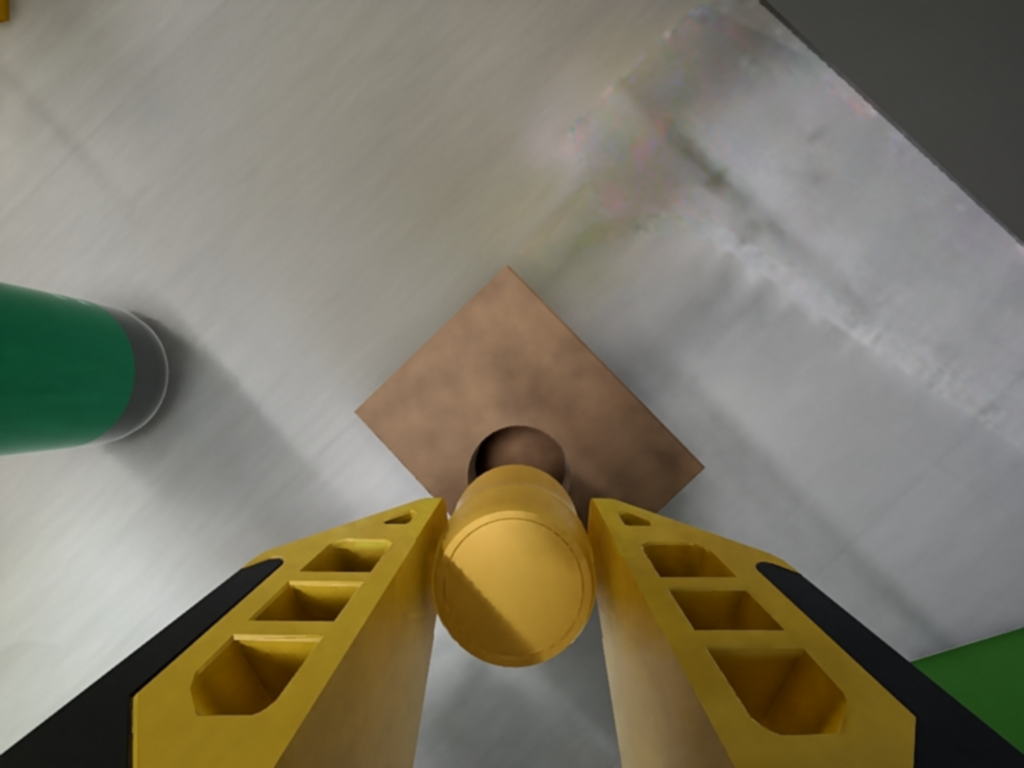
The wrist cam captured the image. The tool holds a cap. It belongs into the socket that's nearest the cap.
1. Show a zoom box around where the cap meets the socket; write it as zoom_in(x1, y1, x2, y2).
zoom_in(410, 370, 650, 610)
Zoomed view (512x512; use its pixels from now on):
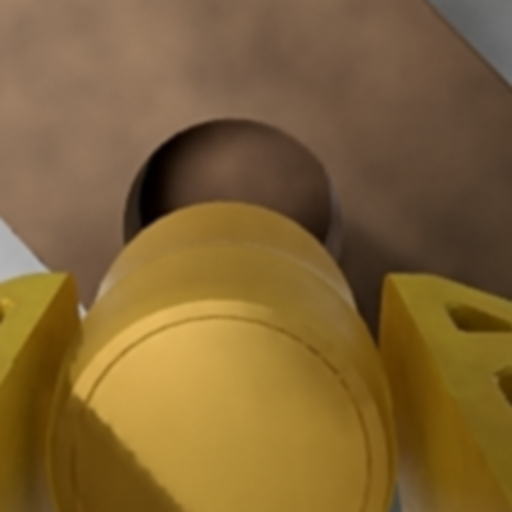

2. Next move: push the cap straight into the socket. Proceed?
Not yet. Move the cap 6.2 mm up in the image. Then slide it straight in.

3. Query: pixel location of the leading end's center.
x=224, y=332

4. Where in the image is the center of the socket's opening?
x=232, y=228

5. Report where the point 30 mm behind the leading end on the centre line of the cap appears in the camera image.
x=221, y=445

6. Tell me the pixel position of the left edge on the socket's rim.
x=122, y=227

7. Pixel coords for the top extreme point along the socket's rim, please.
x=232, y=118

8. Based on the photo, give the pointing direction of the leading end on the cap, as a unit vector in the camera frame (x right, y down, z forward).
[0.02, 0.01, 1.00]

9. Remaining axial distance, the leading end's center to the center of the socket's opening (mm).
Can't tell exactly from nearly end-on: probably 28 to 44 mm. A side view would help.

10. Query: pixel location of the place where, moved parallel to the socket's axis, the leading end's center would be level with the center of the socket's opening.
x=231, y=265

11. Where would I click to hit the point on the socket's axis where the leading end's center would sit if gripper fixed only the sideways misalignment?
x=226, y=283

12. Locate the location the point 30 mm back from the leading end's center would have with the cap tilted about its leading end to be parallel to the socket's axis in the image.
x=214, y=439
